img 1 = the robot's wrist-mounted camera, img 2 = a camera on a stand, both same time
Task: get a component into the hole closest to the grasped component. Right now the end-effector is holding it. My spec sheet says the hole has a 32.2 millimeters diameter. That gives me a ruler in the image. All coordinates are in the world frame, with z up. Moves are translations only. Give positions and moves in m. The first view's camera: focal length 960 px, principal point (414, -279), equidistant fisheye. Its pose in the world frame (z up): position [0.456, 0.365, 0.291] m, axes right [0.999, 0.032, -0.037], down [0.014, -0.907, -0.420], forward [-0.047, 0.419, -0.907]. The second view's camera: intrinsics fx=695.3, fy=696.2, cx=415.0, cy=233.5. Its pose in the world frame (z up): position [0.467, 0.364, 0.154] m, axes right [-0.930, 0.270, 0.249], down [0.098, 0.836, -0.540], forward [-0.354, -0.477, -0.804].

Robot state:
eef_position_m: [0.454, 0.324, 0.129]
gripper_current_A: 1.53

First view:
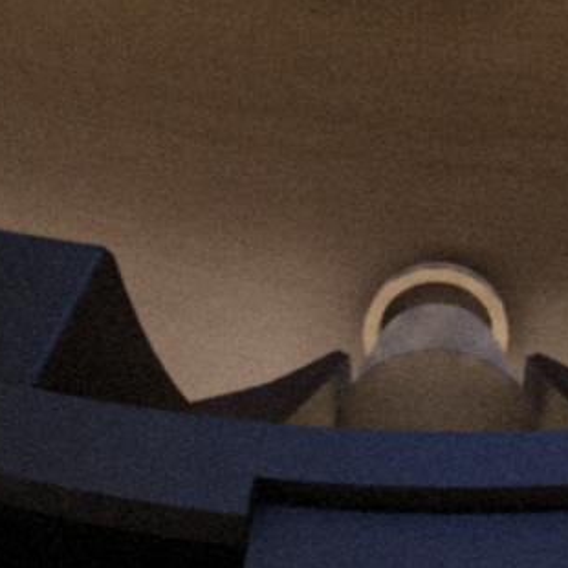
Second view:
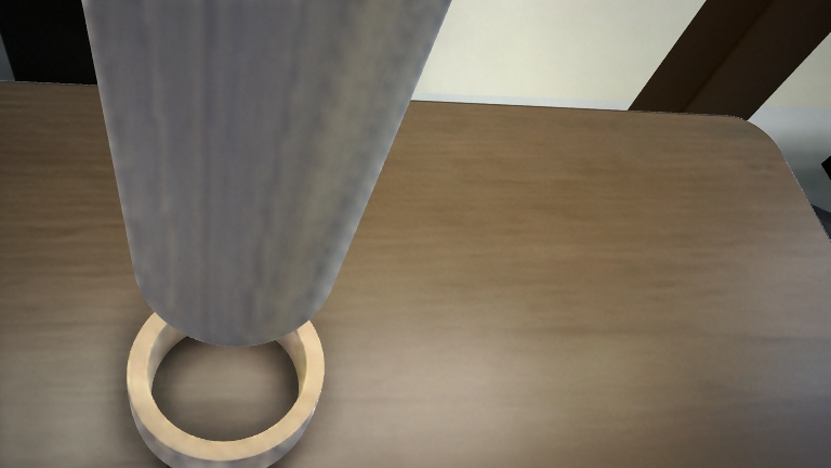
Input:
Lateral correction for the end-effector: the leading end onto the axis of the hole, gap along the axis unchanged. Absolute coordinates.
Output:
[0.453, 0.320, 0.129]

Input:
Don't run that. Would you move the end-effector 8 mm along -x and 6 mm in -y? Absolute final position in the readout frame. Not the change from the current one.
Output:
[0.446, 0.318, 0.129]
